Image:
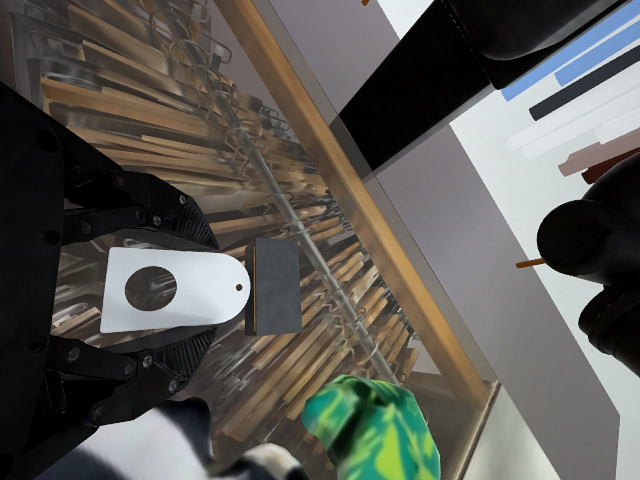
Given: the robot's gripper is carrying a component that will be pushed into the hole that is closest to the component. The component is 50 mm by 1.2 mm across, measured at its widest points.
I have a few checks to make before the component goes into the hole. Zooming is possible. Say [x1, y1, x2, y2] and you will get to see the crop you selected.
[50, 150, 270, 370]
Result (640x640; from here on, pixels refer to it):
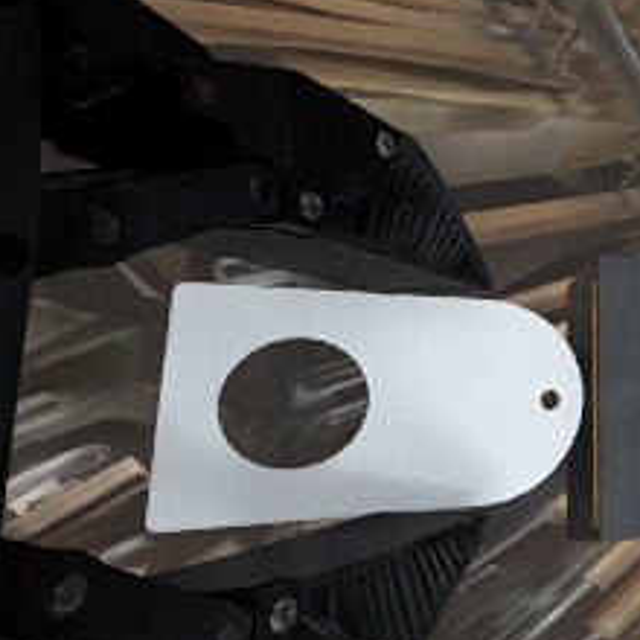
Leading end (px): (582, 399)
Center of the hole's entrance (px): (595, 398)
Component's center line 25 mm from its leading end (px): (484, 400)
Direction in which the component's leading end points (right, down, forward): [0.82, 0.09, 0.56]
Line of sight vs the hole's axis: 73°
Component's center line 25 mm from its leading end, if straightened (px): (482, 400)
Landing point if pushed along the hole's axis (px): (591, 399)
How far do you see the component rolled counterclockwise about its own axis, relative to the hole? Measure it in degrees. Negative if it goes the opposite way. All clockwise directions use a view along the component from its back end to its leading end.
-7
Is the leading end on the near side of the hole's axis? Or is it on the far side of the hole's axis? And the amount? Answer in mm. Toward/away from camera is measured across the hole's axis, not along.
Unclear from this view: probably between 3.0 mm to the near side and 8.0 mm to the far side. I'd look again from closer, or from another side.
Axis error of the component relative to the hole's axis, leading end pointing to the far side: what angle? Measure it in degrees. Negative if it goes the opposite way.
4
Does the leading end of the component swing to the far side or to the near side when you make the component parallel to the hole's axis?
Near side
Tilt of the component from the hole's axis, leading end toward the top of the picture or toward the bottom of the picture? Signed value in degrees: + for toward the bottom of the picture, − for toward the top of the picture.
0
